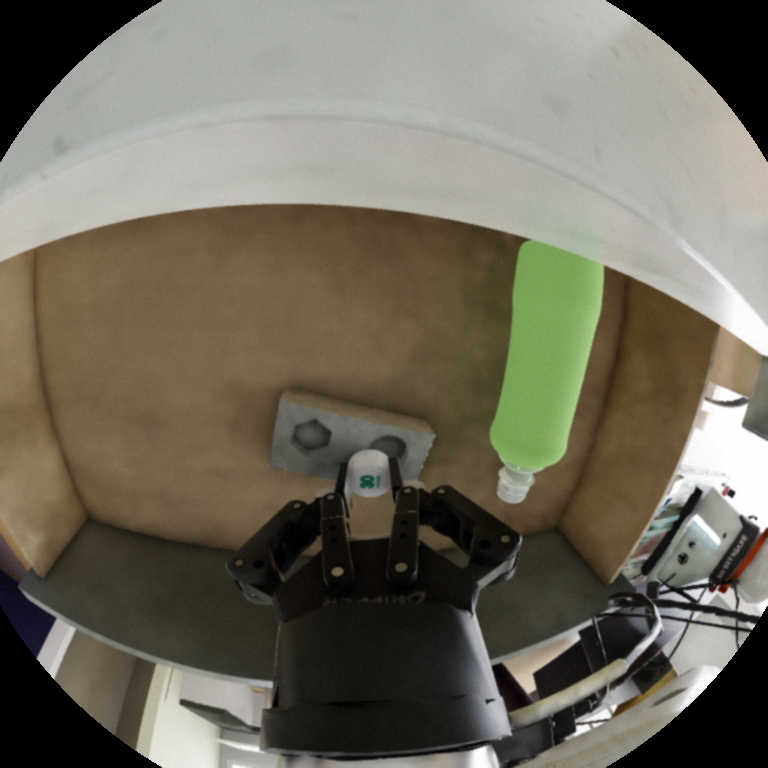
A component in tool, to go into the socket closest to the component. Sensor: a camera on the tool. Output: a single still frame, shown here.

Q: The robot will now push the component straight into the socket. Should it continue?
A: Not yet. Tilt the component's tail end 5° right and 5° closer to the camera, pivoting on its leading end. Move the component 14 mm right and 1 mm closer to the camera. Then slide it straight in.
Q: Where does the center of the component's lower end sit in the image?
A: (369, 466)
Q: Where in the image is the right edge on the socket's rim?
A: (408, 449)
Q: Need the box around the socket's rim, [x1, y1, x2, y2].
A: [365, 435, 408, 472]
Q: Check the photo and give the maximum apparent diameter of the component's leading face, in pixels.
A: 43
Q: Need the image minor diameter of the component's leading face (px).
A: 33
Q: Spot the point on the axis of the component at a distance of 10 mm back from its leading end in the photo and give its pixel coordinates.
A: (370, 476)
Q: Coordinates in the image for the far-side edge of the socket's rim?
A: (391, 471)
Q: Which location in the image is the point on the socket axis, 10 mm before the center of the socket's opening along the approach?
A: (389, 461)
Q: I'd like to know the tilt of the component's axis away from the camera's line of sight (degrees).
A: 40
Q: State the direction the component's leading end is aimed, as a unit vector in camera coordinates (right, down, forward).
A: [-0.08, -0.41, 0.91]
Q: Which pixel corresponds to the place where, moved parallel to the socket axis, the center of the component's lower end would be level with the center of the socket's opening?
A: (368, 460)
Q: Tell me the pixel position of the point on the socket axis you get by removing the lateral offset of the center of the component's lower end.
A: (389, 460)
